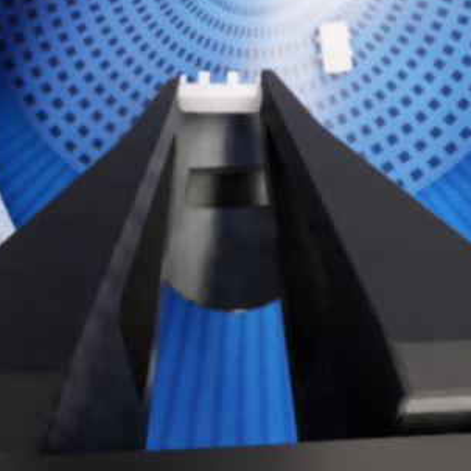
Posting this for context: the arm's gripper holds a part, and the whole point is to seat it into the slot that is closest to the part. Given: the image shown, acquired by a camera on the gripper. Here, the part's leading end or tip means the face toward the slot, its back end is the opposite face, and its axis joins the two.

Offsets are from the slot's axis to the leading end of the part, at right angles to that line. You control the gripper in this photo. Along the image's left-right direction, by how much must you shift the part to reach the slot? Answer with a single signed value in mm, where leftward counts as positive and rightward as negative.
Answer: -6.8 mm
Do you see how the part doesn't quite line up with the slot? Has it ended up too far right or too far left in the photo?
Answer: It's ended up too far left.
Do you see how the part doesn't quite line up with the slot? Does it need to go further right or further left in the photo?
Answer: It needs to go further right.
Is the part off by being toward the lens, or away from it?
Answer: Away from the lens, 20.4 mm.
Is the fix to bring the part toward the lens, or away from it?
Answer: Toward the lens, 20.4 mm.
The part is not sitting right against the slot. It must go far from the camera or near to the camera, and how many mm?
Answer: Near to the camera, by 20.4 mm.
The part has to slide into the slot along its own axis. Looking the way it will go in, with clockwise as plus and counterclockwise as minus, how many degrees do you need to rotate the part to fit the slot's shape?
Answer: -3°
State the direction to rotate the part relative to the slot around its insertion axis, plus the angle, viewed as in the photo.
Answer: counterclockwise, 3°
